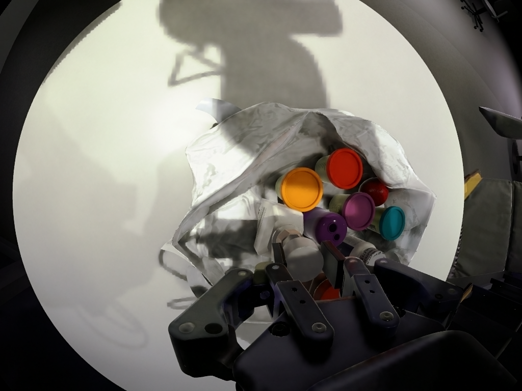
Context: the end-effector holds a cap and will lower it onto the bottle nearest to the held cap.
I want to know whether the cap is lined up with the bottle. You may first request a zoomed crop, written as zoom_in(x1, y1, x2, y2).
zoom_in(240, 190, 340, 290)
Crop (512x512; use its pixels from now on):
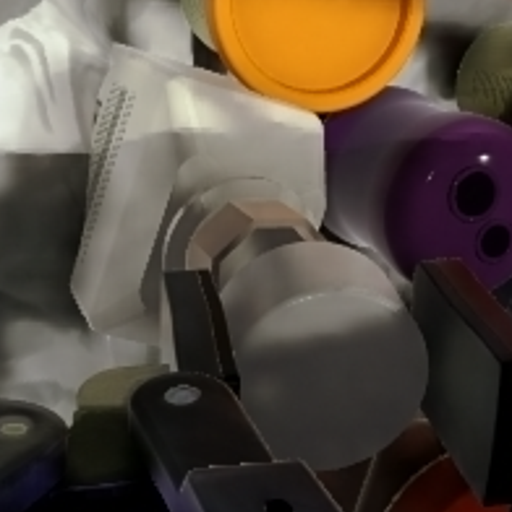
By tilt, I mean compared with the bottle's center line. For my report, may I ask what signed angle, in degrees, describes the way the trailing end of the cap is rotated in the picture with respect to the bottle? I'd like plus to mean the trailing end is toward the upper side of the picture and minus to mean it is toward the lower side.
-5°
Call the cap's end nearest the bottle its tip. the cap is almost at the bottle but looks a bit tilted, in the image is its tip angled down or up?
its tip is angled up.
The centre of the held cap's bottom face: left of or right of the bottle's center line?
Left
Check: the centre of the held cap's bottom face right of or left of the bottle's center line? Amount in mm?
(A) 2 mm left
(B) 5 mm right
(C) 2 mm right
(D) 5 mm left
A
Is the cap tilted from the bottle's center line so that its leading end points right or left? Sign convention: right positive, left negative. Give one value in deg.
10
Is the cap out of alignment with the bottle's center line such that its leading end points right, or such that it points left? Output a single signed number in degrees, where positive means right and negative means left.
10
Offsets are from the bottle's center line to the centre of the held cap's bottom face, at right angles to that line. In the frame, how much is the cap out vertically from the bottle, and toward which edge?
1 mm, toward the bottom edge
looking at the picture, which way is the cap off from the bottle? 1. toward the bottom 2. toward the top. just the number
1
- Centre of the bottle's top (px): [275, 285]
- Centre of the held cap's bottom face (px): [305, 332]
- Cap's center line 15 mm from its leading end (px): [324, 375]
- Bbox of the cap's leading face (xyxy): [208, 241, 399, 417]
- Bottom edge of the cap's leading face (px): [299, 417]
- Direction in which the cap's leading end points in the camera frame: [-0.02, -0.16, 0.99]
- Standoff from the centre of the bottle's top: 20 mm
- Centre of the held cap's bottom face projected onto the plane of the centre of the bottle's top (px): [264, 294]
